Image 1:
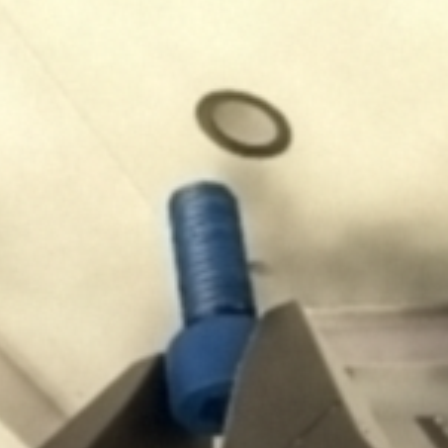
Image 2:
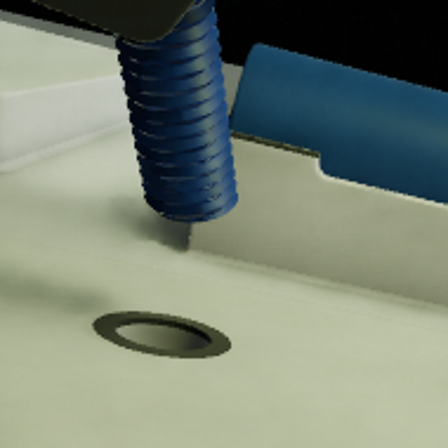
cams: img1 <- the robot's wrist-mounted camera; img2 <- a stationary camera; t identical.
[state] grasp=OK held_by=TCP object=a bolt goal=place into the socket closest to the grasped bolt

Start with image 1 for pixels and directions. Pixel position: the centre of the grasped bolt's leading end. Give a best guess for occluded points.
(202, 202)
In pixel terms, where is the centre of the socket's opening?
(243, 125)
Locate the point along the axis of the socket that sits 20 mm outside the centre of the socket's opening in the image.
(186, 251)
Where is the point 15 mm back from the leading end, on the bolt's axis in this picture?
(218, 306)
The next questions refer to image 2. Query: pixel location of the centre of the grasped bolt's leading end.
(192, 199)
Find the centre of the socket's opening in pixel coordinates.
(163, 333)
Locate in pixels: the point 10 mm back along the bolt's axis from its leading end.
(176, 97)
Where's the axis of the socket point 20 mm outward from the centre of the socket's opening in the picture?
(194, 121)
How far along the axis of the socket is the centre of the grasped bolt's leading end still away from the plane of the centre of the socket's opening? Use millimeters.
13.2 mm
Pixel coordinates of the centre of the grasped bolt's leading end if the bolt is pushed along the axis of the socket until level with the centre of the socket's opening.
(172, 334)
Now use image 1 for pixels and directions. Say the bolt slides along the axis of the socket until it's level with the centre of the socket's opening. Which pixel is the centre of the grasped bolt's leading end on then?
(238, 121)
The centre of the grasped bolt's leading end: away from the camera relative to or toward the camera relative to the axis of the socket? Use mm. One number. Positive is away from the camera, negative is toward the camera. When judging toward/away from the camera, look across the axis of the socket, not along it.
-0.3
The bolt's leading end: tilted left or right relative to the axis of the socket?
Left
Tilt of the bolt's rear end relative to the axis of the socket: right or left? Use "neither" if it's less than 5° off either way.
Right
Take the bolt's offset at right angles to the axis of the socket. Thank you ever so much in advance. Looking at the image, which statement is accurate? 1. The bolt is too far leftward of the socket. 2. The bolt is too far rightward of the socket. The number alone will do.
1
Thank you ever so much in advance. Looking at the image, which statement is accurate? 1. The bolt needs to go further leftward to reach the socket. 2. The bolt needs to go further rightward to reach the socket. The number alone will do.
2
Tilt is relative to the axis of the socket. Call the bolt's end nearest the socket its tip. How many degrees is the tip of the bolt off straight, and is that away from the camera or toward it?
10°, away from the camera
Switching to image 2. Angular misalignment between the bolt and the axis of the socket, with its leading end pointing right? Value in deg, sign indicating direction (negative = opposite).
14
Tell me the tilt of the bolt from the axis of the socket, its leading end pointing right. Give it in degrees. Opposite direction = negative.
14
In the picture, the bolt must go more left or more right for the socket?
More left
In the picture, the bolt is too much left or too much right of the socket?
Too much right
